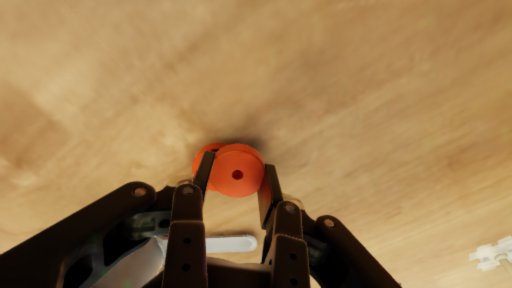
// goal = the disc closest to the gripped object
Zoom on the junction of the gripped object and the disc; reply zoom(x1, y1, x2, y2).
zoom(130, 90, 290, 250)
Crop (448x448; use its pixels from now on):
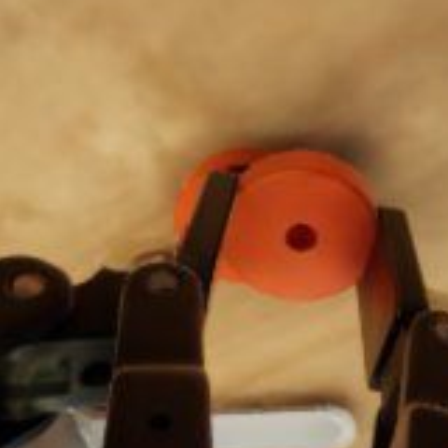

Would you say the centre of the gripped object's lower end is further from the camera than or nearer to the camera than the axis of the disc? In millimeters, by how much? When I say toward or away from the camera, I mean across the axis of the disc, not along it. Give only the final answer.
nearer, 8.0 mm

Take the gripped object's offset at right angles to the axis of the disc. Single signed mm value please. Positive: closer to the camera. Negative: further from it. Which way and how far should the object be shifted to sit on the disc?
-8.0

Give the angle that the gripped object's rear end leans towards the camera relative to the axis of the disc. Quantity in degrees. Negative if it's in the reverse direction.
1

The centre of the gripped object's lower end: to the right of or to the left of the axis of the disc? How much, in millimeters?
right, 12.9 mm

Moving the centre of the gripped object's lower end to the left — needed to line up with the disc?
yes

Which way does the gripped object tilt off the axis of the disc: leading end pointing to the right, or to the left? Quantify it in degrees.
left, 1°
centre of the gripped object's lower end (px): [302, 215]
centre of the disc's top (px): [246, 229]
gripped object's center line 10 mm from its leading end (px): [300, 240]
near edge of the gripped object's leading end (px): [313, 149]
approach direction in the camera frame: [-0.03, -0.47, 0.88]
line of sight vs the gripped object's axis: 33°
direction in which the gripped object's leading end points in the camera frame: [-0.04, -0.45, 0.89]
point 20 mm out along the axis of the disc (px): [234, 282]
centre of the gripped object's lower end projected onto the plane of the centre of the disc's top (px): [302, 210]
